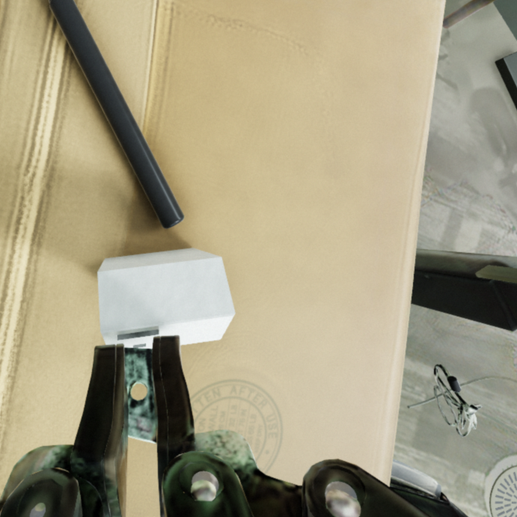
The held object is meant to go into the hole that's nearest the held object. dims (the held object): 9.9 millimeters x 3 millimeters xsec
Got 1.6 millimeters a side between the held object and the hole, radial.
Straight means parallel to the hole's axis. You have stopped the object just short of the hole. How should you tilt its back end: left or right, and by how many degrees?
Right, 4°

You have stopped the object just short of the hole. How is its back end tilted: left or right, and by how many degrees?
Left, 4°

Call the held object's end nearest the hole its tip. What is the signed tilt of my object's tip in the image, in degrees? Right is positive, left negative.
4°

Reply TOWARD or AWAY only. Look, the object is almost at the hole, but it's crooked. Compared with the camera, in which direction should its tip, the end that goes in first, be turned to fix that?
TOWARD

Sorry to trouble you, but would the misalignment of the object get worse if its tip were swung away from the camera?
Yes

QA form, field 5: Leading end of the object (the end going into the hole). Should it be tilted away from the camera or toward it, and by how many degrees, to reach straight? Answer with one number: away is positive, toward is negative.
-5°

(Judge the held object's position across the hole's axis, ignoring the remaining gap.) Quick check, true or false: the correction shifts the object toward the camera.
True

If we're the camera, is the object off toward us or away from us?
away from us

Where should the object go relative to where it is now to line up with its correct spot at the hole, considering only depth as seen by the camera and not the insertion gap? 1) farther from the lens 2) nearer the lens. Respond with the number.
2
